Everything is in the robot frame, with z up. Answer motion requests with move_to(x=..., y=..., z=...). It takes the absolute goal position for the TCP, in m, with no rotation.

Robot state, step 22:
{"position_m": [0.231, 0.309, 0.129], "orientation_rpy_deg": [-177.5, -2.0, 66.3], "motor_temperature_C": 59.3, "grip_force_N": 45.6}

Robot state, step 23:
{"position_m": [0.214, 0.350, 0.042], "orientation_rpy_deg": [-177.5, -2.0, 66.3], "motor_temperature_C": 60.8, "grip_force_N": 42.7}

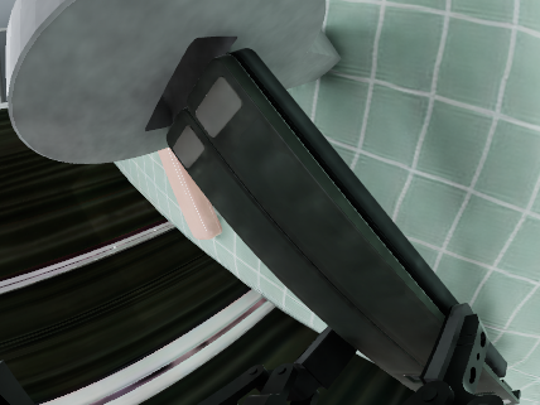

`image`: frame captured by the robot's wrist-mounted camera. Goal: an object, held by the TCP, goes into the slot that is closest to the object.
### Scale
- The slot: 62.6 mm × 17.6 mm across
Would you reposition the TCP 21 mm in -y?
move_to(x=0.214, y=0.329, z=0.042)
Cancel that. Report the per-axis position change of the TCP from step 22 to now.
[-0.017, 0.041, -0.087]
